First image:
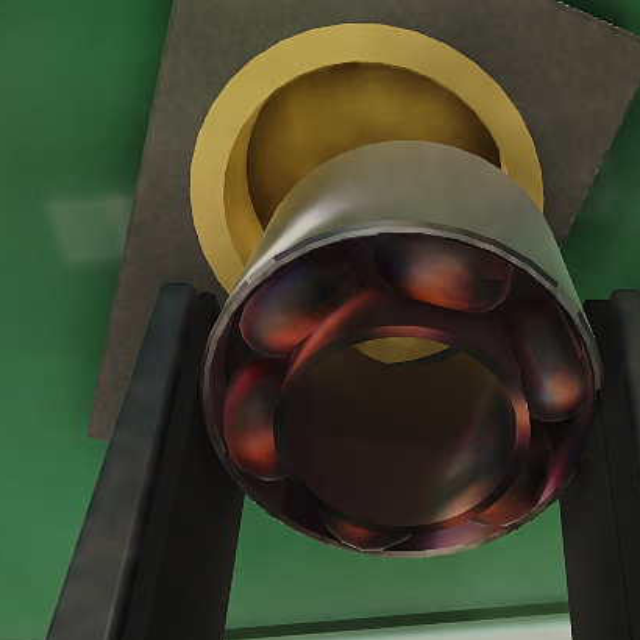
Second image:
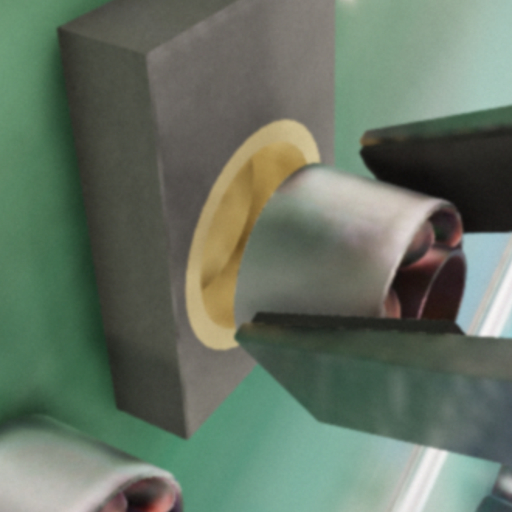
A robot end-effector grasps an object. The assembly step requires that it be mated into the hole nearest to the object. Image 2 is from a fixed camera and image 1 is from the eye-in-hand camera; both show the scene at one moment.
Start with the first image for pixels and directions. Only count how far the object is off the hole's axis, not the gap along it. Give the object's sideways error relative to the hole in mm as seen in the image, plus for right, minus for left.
+7.7 mm
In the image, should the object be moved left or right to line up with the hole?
Left
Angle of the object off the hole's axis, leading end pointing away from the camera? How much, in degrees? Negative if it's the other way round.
-1
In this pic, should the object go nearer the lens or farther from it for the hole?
Nearer
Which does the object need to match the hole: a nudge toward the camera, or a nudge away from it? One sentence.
It needs a nudge toward the camera.
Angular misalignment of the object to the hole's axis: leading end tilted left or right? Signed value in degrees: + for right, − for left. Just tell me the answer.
0
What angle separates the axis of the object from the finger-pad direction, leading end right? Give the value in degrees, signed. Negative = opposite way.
0
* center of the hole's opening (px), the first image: (368, 212)
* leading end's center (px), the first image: (409, 290)
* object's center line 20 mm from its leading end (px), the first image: (406, 358)
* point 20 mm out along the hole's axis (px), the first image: (359, 259)
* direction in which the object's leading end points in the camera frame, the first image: [-0.02, -0.48, 0.88]
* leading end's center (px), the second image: (290, 259)
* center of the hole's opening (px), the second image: (259, 235)
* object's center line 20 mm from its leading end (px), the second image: (369, 286)
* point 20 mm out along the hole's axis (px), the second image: (332, 261)
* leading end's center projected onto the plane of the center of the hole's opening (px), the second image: (237, 240)
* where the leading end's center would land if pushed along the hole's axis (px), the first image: (411, 254)
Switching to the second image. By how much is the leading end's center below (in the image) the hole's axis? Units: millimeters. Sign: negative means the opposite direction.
2.8
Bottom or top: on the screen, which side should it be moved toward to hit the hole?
top
